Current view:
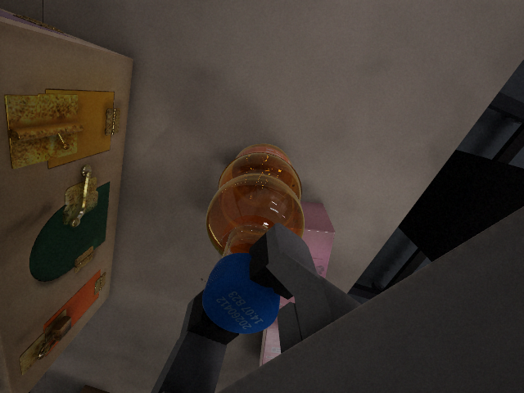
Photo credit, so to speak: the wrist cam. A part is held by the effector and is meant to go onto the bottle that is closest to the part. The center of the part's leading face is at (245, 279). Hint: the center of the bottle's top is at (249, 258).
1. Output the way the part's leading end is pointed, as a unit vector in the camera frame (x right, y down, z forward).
[0.11, -0.39, 0.91]
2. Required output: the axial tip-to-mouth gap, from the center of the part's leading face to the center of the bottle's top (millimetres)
15.9 mm
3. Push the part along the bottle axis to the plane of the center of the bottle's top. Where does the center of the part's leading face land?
(249, 255)
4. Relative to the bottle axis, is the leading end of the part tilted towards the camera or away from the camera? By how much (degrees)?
towards, 0.5 degrees
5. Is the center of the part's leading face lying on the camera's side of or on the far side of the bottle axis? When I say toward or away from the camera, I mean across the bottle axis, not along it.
camera's side
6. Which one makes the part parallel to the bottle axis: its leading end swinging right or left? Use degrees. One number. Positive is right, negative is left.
-3.3
